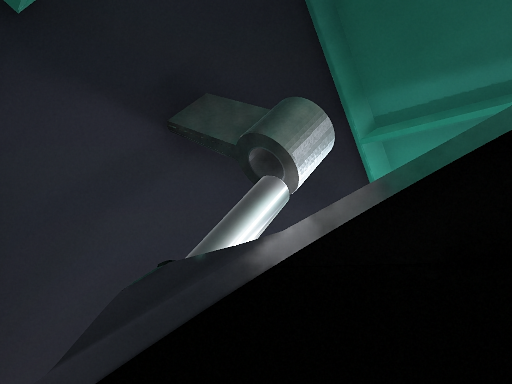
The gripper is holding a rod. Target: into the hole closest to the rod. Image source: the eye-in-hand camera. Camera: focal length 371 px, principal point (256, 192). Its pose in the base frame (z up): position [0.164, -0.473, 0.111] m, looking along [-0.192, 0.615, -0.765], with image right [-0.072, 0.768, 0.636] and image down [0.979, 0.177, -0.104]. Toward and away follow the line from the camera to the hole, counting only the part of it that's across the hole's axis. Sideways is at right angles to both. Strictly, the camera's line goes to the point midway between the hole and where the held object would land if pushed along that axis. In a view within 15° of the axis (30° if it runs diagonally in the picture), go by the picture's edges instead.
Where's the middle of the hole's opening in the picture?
(266, 166)

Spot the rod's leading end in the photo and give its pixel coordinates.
(275, 188)

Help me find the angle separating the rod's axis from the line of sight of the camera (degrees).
49°

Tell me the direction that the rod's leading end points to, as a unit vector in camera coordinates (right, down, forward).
[0.53, -0.57, 0.63]

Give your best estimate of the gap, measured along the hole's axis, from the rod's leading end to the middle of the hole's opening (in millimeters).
1.3 mm

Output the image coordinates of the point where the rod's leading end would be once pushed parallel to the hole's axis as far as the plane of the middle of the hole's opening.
(278, 185)

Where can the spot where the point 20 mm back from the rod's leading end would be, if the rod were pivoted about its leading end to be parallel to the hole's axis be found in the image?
(233, 234)

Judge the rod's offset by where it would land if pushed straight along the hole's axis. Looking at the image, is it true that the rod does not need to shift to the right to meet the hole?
Yes

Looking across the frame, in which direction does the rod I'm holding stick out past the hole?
To the right.

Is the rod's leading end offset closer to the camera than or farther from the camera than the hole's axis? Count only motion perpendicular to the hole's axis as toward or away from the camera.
farther

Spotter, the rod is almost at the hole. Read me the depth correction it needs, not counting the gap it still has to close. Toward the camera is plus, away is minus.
+2.7 mm

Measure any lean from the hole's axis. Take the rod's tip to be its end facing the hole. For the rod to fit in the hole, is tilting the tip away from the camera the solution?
No

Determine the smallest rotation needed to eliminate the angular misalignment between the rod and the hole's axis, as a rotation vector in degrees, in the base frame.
[3, 3, 1]

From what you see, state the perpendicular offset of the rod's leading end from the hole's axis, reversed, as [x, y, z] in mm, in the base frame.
[-4.7, -5.1, 0.0]

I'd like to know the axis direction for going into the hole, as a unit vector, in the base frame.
[-0.74, 0.68, 0.00]
